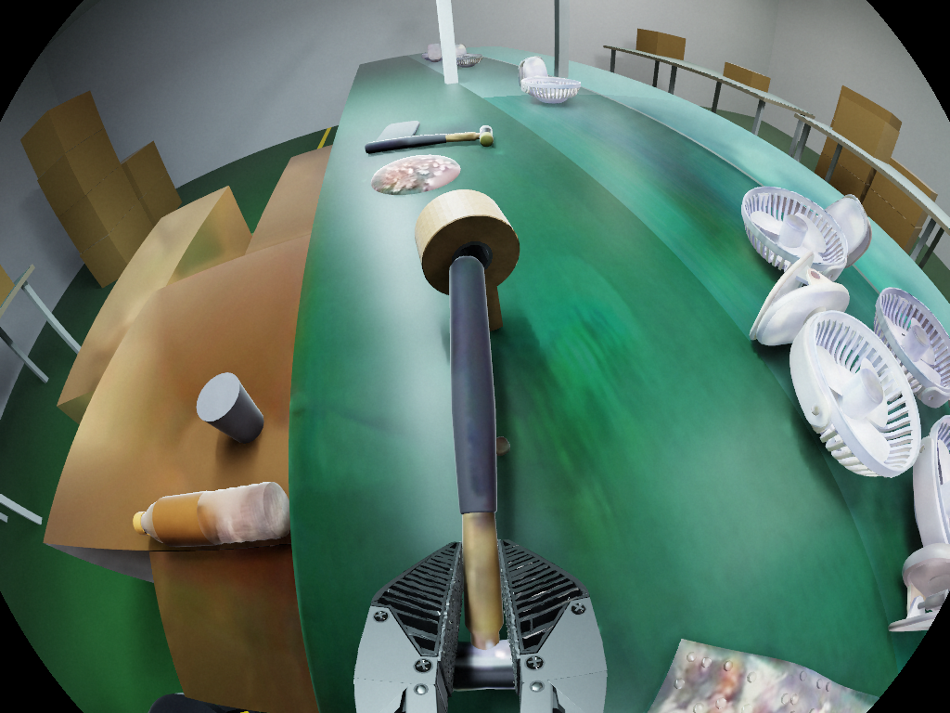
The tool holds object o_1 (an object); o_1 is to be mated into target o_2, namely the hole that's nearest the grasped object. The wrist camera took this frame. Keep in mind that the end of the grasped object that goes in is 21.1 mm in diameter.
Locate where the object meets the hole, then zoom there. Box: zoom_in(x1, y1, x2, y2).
zoom_in(440, 200, 580, 340)
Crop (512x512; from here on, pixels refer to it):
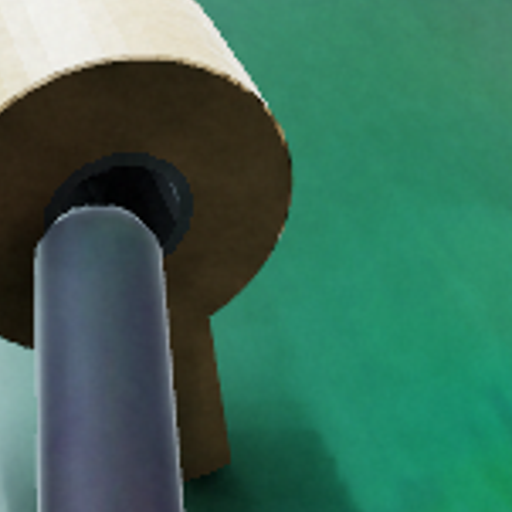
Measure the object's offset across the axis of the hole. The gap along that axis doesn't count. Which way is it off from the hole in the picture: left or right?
Left
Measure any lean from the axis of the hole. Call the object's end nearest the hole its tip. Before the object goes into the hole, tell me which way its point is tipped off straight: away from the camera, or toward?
Toward
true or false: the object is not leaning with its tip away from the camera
true
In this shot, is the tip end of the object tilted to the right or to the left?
It's tilted to the right.
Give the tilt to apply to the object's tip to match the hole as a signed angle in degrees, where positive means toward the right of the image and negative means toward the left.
-14°
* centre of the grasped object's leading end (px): [97, 240]
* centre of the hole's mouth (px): [119, 218]
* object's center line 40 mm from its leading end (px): [106, 425]
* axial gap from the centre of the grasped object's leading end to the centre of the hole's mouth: 5.1 mm
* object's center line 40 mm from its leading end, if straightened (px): [159, 395]
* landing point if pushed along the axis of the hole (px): [90, 224]
